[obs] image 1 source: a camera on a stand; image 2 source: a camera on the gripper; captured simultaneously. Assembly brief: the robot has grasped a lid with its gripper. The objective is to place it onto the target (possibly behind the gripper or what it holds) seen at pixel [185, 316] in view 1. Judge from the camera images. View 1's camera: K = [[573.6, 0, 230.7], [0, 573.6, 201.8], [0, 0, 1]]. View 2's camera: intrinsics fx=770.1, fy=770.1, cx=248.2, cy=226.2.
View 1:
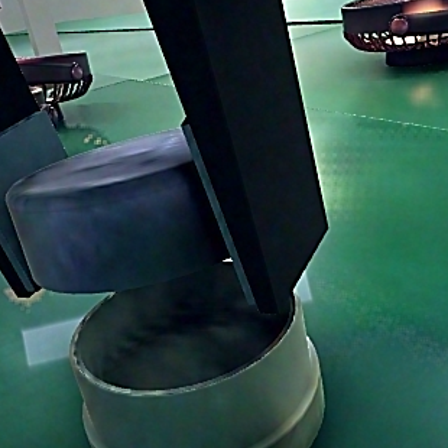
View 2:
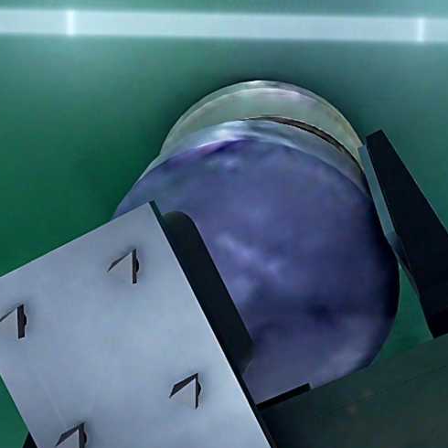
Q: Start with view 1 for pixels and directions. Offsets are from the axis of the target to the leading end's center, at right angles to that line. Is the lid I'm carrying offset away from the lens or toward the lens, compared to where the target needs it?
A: It's offset away from the lens.

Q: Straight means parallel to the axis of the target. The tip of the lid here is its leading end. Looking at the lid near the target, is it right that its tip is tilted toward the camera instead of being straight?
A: Yes

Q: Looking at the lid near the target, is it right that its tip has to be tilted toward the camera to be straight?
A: No

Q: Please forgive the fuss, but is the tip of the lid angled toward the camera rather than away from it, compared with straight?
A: Yes
